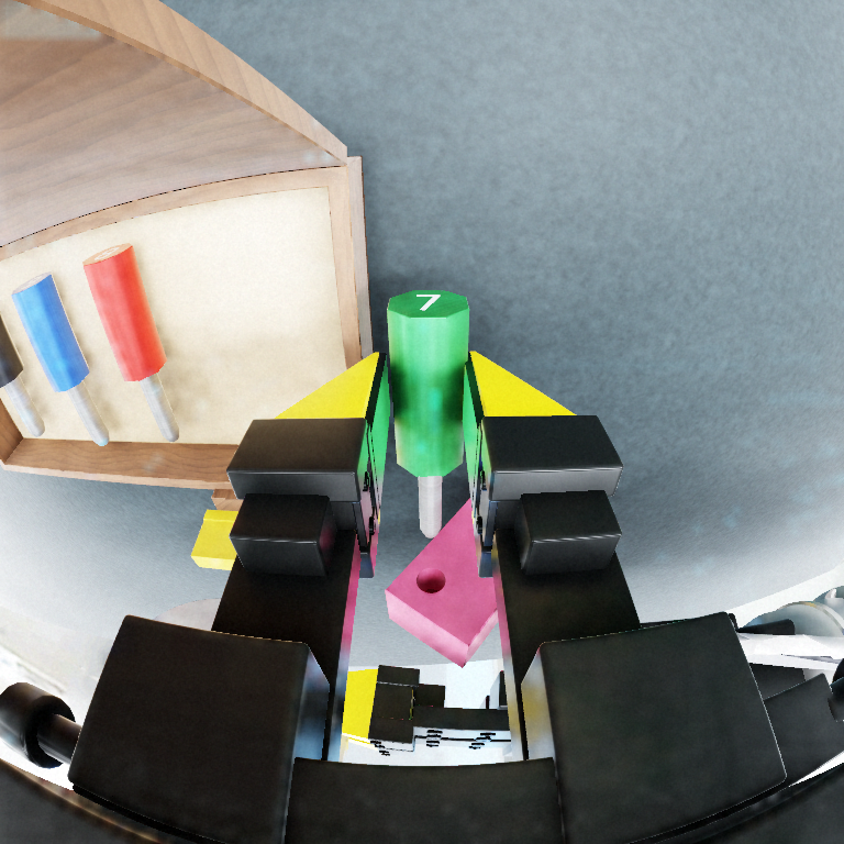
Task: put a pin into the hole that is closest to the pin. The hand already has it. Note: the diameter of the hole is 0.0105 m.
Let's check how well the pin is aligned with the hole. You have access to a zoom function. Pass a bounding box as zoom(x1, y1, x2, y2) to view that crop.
zoom(340, 440, 530, 630)
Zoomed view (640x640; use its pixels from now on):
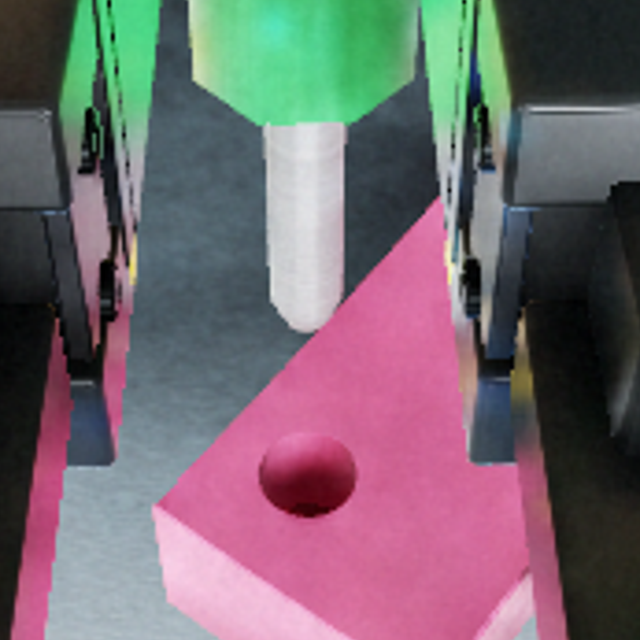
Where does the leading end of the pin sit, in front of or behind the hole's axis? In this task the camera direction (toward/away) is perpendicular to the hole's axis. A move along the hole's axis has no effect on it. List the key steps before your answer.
Leading end at [306, 316], hole at [307, 474]
Gap along the axis ≈ 16.9 mm
Pushed straight in, it lands at [304, 403]
Its miss has a component of 70.5 px away from the viewer
Scale that way ≈ 7.93 px/mm
Offset = 70.5 / 7.93 = 8.9 mm
Answer: Behind
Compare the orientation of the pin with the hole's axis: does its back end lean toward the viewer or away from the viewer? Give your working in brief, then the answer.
Leading end at [306, 316]
30 mm back along its center line: [304, 96]
If it were straight, that would be at [310, 114]
The difference has a component of 18.5 px away from the viewer
At about 8.54 px/mm, that's 18.5 / 8.54 = 2.2 mm
Its back end leans asin(2.2 / 30) = 4° that way, so its leading end points toward the viewer
Answer: Away
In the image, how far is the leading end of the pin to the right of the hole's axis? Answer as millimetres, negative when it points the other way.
-0.5
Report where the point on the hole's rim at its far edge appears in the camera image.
[308, 432]
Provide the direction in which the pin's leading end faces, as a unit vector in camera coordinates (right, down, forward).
[0.02, 0.81, 0.59]
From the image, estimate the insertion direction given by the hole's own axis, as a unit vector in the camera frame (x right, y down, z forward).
[0.00, 0.76, 0.65]
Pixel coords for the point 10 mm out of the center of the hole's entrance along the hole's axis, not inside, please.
[309, 427]
